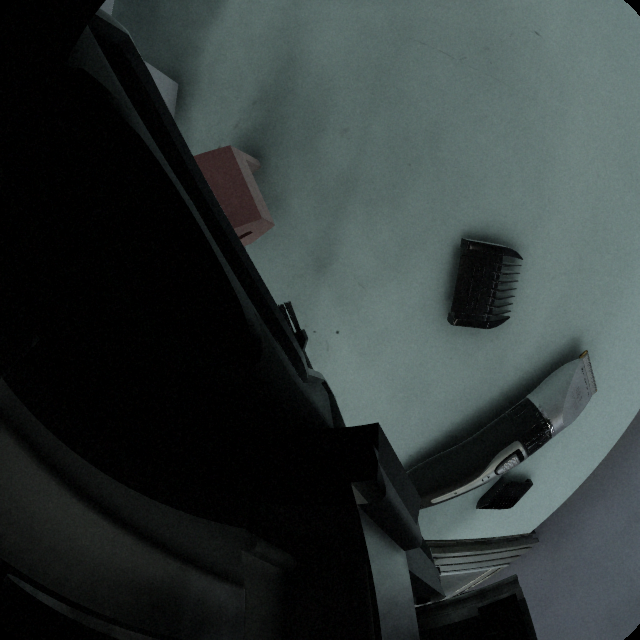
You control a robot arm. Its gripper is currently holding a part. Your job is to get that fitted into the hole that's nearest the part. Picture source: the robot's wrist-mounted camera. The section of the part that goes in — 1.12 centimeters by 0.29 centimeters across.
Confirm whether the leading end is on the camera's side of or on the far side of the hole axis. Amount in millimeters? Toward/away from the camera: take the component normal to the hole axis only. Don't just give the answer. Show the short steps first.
Leading end at (276, 305), hole at (236, 239)
Gap along the axis ≈ 28.4 mm
Pushed straight in, it lands at (248, 240)
Its miss has a component of 5.9 px away from the camera
Scale that way ≈ 0.67 px/mm
Offset = 5.9 / 0.67 = 8.8 mm
Final answer: 8.8 mm to the far side

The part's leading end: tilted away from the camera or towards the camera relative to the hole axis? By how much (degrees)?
5 degrees away

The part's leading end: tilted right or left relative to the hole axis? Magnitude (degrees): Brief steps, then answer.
Leading end at (276, 305)
10 mm back along its center line: (286, 328)
If it were straight, that would be at (287, 328)
The difference has a component of 0.7 px left
At about 2.54 px/mm, that's 0.7 / 2.54 = 0.3 mm
Its rear end leans asin(0.3 / 10) = 2° that way, so its leading end points right
Final answer: 2 degrees right
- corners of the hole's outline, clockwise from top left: (220, 246), (249, 230), (253, 232), (225, 247)
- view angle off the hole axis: 74 degrees
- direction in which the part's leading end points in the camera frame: [-0.39, -0.92, 0.01]
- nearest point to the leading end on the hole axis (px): (267, 309)
